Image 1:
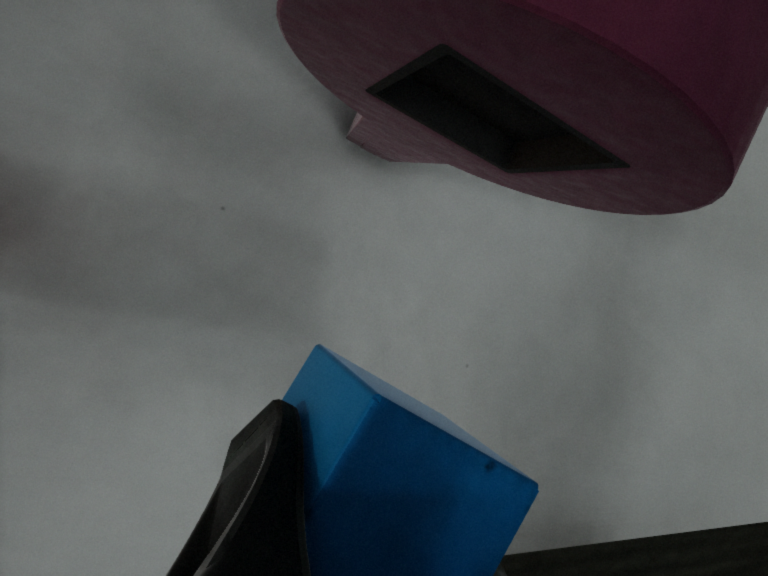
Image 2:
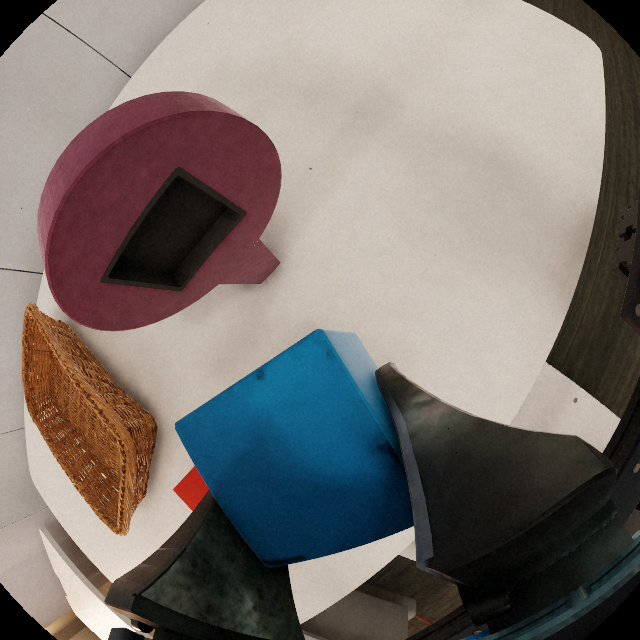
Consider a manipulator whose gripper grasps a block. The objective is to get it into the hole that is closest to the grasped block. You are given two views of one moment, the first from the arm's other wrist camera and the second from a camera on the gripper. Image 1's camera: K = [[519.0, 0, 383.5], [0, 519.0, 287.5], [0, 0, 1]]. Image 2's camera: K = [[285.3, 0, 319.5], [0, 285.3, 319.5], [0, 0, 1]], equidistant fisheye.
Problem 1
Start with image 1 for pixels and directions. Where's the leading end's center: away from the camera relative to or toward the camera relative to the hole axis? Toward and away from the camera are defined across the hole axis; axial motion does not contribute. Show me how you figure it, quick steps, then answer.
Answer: Image 1: leading end at (418, 407), hole at (483, 124)
Image 2: leading end at (274, 373), hole at (178, 241)
Let g be the gap along the axis, d the offset away from image 1's camera, and s the offset to the right in image 1
s ≈ 15.0 mm
In image 1 it looks 69.8 mm out along the axis: 0.95 g + 0.31 d - 0.02 s = 69.8
In image 2 it looks -1.8 mm across the axis (right is positive): 0.77 d + 0.64 s = -1.8
Solving: g = 78.6 mm, d = -14.8 mm
Final answer: Toward
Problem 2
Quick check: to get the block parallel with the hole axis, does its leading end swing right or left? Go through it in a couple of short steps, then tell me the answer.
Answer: Leading end at (418, 407)
30 mm back along its center line: (358, 510)
If it were straight, that would be at (372, 510)
The difference has a component of 13.7 px left
At about 3.91 px/mm, that's 13.7 / 3.91 = 3.5 mm
Its tail end leans asin(3.5 / 30) = 7° that way, so its leading end points right
Final answer: Left
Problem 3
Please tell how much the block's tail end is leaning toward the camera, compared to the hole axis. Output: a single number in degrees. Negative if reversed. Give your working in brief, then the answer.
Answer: If it were straight, the block would be seen about 102° from end-on
It's seen about 93° from end-on
Its tail end leans 102 - 93 = 9° toward the camera, so its leading end points away from the camera
Final answer: 9
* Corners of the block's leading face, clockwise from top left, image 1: (316, 341), (444, 415), (544, 487), (377, 393)
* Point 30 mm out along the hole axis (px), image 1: (441, 221)
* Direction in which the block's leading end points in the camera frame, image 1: [0.52, -0.85, 0.10]
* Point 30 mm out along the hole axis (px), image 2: (210, 285)
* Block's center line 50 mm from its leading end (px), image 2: (357, 504)
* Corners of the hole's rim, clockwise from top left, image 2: (177, 174), (241, 215), (181, 287), (107, 277)
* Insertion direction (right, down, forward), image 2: [-0.67, -0.73, 0.15]
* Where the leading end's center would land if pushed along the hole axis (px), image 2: (156, 219)
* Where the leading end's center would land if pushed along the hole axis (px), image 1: (543, 128)
